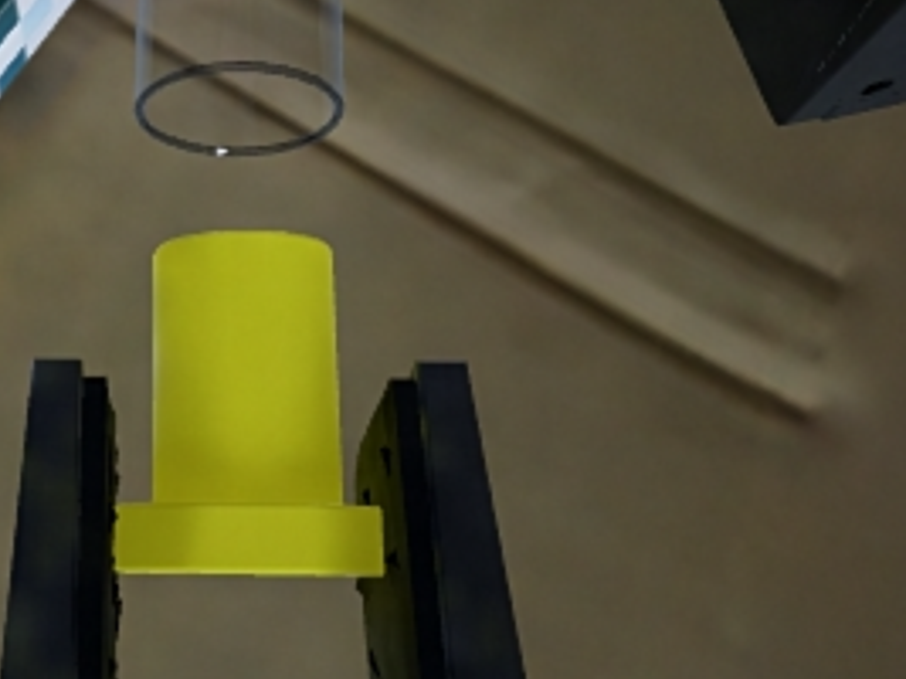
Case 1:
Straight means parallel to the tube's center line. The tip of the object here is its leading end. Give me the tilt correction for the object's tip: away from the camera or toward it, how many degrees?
Away from the camera, 7°
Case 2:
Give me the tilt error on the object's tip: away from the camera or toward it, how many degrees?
Toward the camera, 7°
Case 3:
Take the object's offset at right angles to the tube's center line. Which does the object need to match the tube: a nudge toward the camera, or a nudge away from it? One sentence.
It needs a nudge toward the camera.
